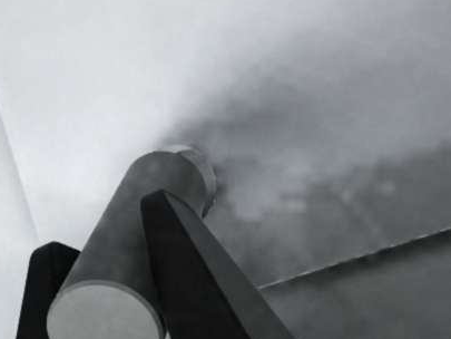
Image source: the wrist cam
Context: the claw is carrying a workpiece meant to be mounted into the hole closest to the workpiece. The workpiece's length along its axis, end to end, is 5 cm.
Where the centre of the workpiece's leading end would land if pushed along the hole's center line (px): (174, 190)
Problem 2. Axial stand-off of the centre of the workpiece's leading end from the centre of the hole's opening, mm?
Unclear from nearly end-on: roughly 0 to 13 mm. A side view would help.
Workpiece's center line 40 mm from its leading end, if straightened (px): (90, 185)
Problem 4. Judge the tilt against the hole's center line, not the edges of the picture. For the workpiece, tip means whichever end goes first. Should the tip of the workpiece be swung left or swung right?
It should be swung right.
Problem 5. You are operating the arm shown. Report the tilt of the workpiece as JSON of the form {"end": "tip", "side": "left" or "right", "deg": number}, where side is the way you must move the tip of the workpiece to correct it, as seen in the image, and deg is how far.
{"end": "tip", "side": "right", "deg": 4}
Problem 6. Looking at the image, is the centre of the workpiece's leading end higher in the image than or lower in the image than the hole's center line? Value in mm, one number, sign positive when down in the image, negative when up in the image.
0.6
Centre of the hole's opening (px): (174, 187)
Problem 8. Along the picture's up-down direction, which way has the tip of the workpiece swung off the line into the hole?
Upward
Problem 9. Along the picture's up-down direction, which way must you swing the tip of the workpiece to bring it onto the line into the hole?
Downward
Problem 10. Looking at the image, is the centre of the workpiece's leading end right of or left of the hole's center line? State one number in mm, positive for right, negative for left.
-0.1
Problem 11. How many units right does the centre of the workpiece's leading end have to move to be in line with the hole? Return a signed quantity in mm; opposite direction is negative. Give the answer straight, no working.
0.1
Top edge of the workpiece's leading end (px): (161, 150)
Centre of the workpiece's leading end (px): (164, 189)
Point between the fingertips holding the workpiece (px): (107, 229)
